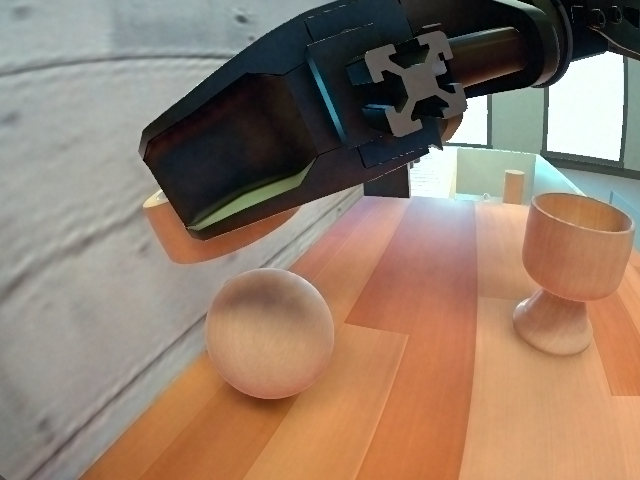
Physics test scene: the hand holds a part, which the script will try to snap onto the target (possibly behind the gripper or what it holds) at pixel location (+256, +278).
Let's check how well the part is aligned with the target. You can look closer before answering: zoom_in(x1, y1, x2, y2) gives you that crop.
zoom_in(120, 140, 340, 360)
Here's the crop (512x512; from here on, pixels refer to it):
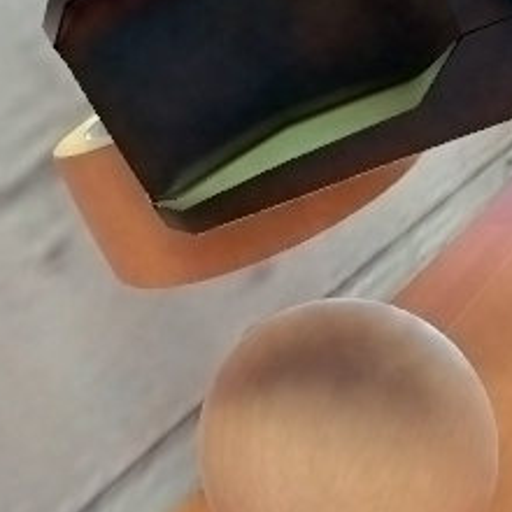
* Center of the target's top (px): (318,321)
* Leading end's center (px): (266,190)
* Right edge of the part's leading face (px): (425,122)
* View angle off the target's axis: 61°
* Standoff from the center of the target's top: 16.1 mm

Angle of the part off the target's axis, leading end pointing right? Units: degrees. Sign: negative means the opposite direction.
+13

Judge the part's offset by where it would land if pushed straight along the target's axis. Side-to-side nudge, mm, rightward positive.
3.0 mm

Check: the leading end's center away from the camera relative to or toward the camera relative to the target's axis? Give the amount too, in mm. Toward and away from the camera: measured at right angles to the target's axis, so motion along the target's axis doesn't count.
Away, 4.6 mm
